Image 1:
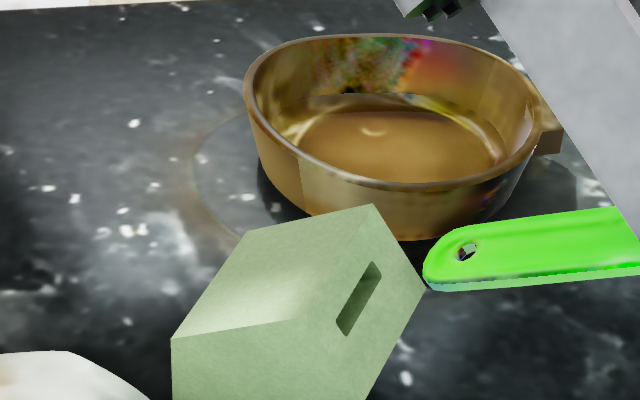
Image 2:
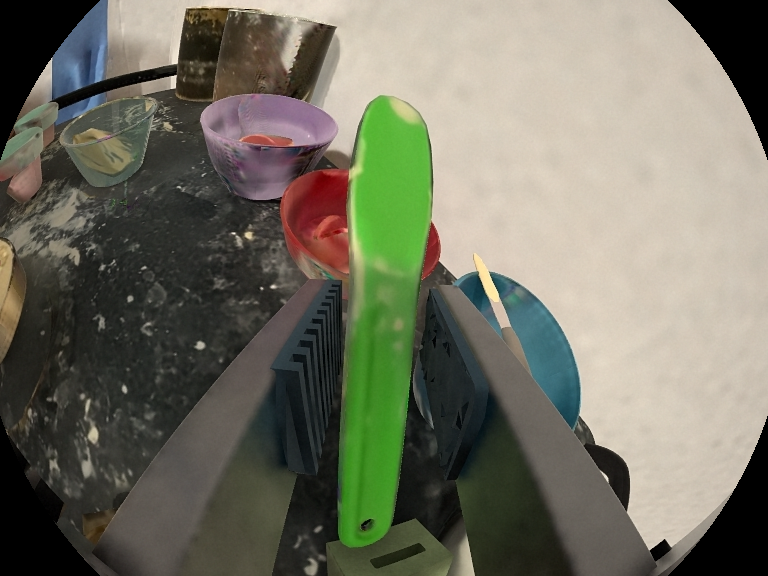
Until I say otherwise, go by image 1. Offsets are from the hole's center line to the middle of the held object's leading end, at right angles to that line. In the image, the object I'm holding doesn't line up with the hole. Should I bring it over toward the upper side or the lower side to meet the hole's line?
lower
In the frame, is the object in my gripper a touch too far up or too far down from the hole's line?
up
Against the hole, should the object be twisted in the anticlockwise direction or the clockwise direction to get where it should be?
clockwise
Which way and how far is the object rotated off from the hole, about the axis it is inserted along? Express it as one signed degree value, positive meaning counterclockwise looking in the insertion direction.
+5°
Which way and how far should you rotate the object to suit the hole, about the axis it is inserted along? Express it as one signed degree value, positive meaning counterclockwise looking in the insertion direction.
-5°
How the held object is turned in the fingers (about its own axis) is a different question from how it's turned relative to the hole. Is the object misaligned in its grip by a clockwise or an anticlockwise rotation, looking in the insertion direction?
Anticlockwise
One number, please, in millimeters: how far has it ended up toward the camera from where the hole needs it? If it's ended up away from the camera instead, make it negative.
-12.4 mm
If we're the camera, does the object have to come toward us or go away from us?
toward us
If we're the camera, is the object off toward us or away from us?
away from us
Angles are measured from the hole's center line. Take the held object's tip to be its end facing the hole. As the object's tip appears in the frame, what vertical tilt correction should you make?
Tip tilted down
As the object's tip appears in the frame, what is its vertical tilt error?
Tip tilted up
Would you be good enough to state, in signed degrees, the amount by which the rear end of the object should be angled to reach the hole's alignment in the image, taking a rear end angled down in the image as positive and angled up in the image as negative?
-3°
